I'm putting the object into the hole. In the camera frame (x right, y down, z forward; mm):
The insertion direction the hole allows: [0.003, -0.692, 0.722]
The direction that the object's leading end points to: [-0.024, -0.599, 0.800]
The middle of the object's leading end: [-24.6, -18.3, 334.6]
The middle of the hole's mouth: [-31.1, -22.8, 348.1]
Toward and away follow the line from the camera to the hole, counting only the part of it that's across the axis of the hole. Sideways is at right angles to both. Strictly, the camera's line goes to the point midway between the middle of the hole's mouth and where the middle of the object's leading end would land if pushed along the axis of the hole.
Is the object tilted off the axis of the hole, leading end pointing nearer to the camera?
No
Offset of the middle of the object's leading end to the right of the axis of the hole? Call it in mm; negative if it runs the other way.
5.7
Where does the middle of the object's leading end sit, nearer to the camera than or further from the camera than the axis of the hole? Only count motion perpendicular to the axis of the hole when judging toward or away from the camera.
Nearer
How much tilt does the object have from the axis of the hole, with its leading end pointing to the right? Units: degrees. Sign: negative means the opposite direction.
-1
